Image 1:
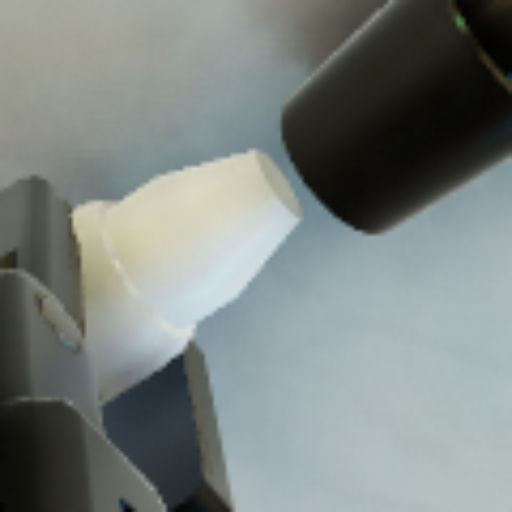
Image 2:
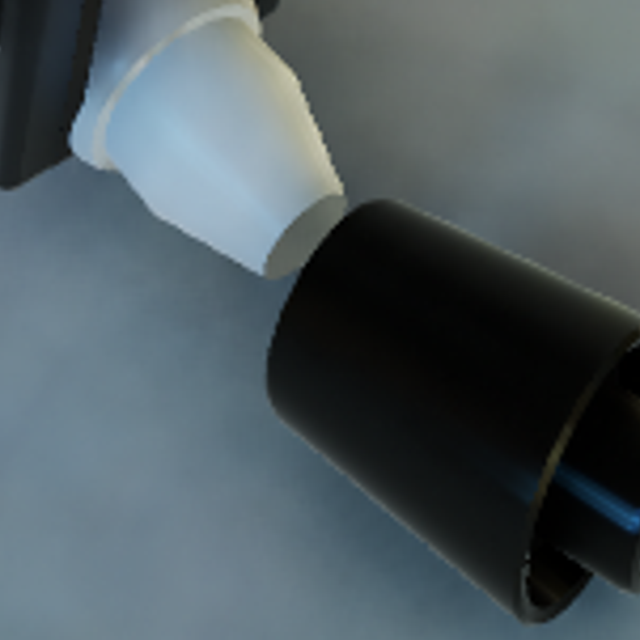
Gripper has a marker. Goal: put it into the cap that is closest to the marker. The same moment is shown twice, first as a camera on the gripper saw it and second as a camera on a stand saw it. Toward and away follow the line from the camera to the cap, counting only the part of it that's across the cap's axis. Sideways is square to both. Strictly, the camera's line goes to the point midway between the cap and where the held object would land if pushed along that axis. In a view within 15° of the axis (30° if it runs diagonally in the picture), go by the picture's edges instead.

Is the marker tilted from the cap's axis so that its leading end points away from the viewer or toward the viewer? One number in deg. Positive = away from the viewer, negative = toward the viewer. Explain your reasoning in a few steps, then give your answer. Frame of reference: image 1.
Leading end at [278, 184]
20 mm back along its center line: [117, 288]
If it were straight, that would be at [146, 287]
The difference has a component of 29.3 px toward the viewer
At about 5.41 px/mm, that's 29.3 / 5.41 = 5.4 mm
Its rear end leans asin(5.4 / 20) = 16° that way, so its leading end points away from the viewer
Answer: +16

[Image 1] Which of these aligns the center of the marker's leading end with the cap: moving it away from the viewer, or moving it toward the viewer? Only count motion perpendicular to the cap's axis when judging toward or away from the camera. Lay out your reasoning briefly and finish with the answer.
Image 1: leading end at [278, 184], cap at [338, 165]
Image 2: leading end at [305, 236], cap at [339, 305]
Let g be the gap along the axis, d the offset away from image 1's camera, and s the offset downward in image 1
s ≈ -2.1 mm
In image 1 it looks 5.7 mm out along the axis: 0.9 g - 0.44 d = 5.7
In image 2 it looks -2.8 mm across the axis (down is positive): 0.77 d + 0.63 s = -2.8
Solving: g = 5.4 mm, d = -1.9 mm
Answer: Away

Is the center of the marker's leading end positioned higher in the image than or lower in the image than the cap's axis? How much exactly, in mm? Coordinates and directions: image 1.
2.1 mm higher
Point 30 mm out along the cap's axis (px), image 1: [138, 319]
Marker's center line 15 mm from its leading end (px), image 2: [188, 99]
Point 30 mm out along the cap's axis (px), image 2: [58, 126]
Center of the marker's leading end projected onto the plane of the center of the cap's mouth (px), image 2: [361, 271]
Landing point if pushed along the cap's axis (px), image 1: [318, 153]
